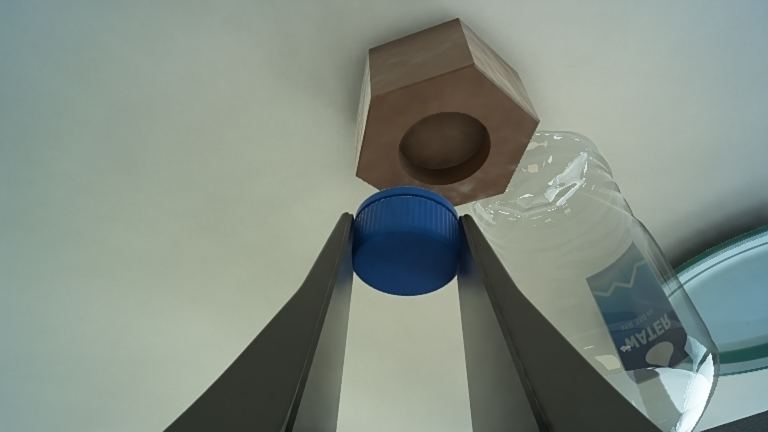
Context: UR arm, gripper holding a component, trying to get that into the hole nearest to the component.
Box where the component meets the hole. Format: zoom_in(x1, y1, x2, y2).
zoom_in(270, 30, 560, 320)
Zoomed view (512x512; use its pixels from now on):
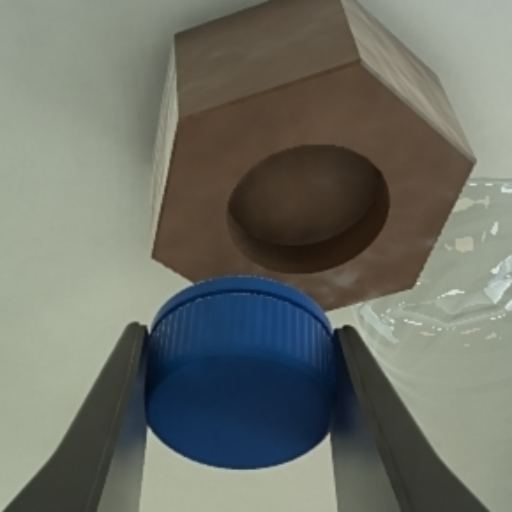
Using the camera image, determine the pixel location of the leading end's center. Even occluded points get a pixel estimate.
(241,343)
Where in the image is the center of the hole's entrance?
(307,213)
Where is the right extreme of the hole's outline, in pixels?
(389,199)
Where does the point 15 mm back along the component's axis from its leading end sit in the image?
(238,415)
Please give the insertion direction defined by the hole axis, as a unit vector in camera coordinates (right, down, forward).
[-0.04, -0.72, 0.70]
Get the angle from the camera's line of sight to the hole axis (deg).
39.3°
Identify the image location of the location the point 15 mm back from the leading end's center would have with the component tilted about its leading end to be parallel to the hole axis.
(248,416)
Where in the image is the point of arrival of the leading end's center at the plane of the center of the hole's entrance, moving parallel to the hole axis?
(227,216)
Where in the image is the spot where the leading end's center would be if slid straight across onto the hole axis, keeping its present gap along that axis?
(334,340)
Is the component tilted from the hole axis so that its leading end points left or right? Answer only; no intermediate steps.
right
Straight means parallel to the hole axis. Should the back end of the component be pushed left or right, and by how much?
Right, 5.6°
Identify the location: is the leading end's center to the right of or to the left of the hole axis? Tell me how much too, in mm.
left, 15.1 mm
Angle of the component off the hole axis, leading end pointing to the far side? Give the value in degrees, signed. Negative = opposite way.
1.3
